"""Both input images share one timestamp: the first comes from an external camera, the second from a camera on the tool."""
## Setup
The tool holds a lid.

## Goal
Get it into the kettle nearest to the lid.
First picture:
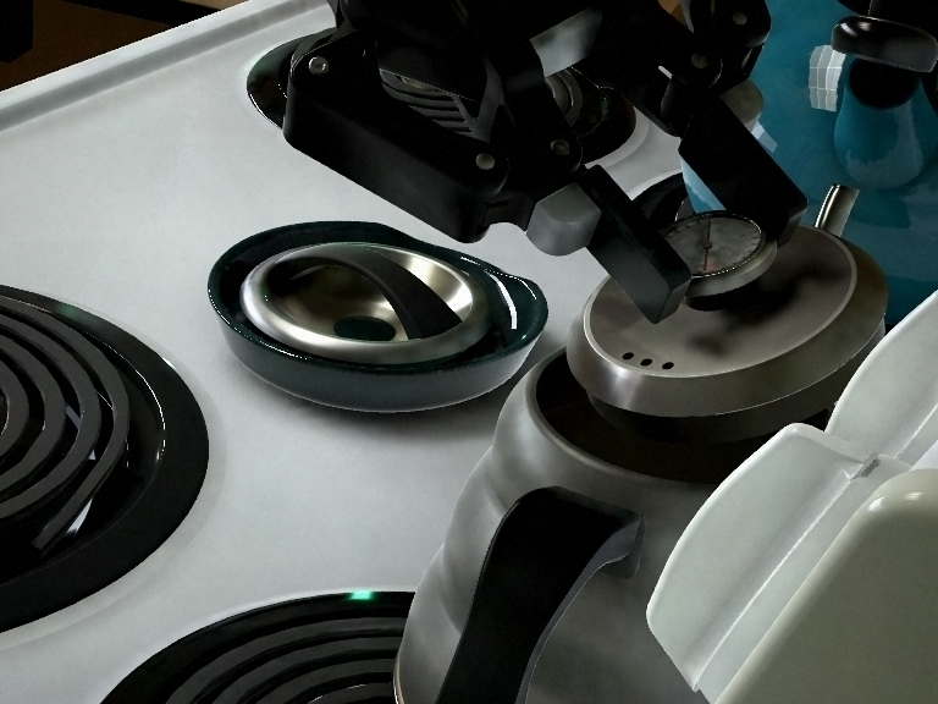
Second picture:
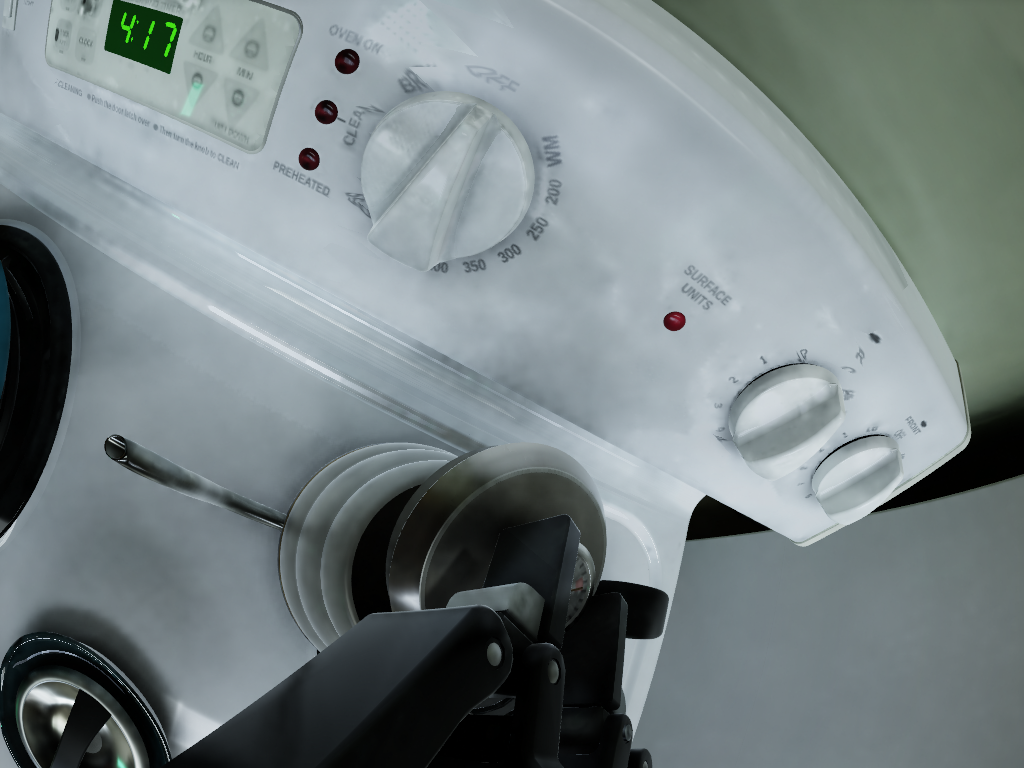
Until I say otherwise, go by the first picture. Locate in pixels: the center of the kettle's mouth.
(683, 407)

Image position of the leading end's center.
(732, 350)

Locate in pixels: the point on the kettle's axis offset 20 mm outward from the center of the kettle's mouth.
(694, 341)

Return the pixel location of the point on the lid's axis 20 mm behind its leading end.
(716, 286)

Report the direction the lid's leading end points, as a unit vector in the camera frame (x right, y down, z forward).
[0.27, 0.81, 0.53]

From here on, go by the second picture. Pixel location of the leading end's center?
(495, 556)

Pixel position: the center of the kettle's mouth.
(455, 581)

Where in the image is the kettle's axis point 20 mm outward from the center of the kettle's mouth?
(475, 585)

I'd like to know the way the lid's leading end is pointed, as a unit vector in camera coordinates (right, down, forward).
[-0.55, -0.05, 0.84]

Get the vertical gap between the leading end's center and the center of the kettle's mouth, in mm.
22.7

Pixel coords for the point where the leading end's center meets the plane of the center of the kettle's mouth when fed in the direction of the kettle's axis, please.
(471, 554)

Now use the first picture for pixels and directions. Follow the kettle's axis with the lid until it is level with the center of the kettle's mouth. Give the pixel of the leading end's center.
(718, 426)

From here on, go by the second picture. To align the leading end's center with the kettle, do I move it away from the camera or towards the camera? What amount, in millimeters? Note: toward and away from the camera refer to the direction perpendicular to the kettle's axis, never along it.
4.7 mm towards

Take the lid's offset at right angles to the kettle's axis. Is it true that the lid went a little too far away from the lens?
Yes

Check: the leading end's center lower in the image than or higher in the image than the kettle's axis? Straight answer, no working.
Higher

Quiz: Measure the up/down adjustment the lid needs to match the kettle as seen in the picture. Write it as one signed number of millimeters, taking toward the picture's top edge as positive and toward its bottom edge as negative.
-11.1 mm

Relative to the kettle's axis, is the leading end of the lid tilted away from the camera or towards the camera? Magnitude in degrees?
12.4 deg towards

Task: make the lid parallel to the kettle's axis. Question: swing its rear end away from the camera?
No

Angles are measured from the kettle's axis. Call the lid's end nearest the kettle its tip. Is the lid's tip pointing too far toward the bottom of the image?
No

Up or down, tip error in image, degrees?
Up 17.9°

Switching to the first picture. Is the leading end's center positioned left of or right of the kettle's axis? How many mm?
10.0 mm right
